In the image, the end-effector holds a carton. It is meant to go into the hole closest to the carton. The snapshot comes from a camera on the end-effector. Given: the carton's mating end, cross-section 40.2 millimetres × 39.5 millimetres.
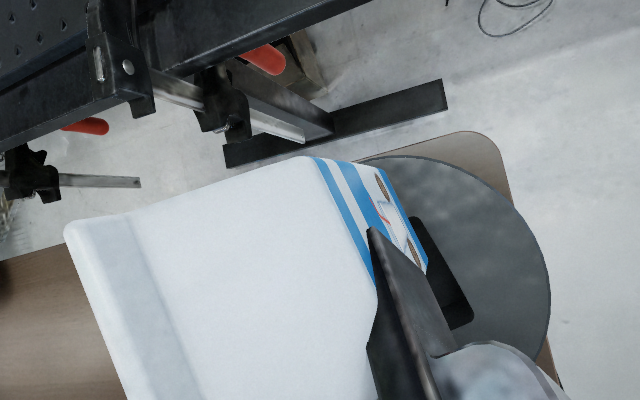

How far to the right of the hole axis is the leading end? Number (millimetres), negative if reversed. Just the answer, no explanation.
-13
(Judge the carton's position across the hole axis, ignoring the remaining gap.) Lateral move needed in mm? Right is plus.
13 mm
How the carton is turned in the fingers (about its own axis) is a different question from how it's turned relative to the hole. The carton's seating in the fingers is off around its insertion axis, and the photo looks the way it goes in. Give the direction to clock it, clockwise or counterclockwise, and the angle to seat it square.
counterclockwise, 8°
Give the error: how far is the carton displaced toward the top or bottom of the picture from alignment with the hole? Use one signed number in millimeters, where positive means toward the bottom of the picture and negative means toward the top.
-21 mm
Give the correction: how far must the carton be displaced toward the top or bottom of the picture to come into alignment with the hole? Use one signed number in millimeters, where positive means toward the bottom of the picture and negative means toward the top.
+21 mm
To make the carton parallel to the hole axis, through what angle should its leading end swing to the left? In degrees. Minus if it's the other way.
-1
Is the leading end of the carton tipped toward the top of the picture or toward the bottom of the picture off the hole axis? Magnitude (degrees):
1° up
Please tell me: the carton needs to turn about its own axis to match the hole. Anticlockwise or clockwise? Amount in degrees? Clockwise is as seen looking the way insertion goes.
4° anticlockwise
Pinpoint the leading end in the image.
(361,234)
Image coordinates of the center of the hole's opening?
(395,288)
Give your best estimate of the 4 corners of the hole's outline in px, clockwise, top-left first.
(323,261), (417,212), (479,320), (375,361)
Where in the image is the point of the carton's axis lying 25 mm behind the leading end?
(342,246)
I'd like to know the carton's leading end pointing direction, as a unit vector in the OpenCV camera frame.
[0.34, -0.06, 0.94]
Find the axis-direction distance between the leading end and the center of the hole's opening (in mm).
3
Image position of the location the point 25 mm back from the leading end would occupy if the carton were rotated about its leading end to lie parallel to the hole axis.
(341,244)
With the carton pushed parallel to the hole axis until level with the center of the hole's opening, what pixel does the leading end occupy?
(362,233)
